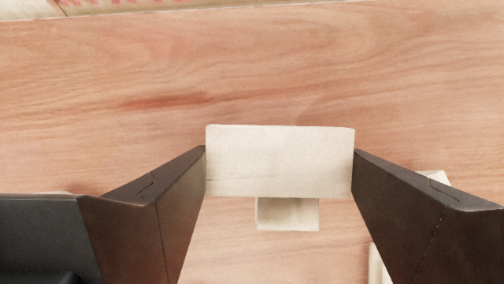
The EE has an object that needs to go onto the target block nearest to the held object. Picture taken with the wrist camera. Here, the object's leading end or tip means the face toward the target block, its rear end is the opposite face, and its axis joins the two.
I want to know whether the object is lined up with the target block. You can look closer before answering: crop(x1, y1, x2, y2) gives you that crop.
crop(150, 50, 370, 270)
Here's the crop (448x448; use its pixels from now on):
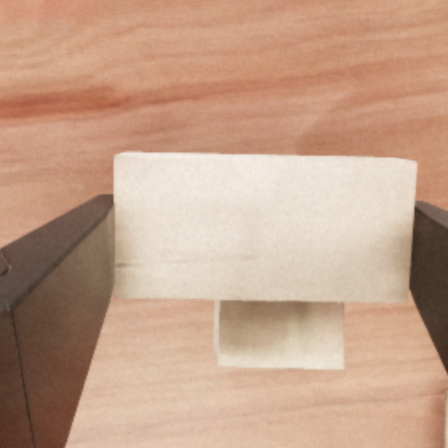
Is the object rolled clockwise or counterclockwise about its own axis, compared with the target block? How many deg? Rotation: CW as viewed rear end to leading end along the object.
0°
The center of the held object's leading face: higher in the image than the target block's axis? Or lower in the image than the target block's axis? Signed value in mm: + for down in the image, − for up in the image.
-19.7
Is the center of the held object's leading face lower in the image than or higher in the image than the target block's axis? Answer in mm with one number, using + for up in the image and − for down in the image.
+19.7
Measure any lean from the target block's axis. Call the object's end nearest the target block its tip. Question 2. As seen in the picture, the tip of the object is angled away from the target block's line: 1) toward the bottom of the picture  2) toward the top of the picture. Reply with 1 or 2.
2
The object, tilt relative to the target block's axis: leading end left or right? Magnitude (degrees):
right, 1°
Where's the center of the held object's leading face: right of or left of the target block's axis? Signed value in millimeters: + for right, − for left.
-6.3
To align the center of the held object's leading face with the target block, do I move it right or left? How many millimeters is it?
right, 6.3 mm
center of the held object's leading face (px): [257, 218]
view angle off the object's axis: 12°
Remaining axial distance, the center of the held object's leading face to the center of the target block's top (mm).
Unclear when looking along the axis: roughly 0 to 13 mm. A look from the side would help.
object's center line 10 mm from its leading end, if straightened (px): [262, 215]
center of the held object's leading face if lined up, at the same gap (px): [286, 307]
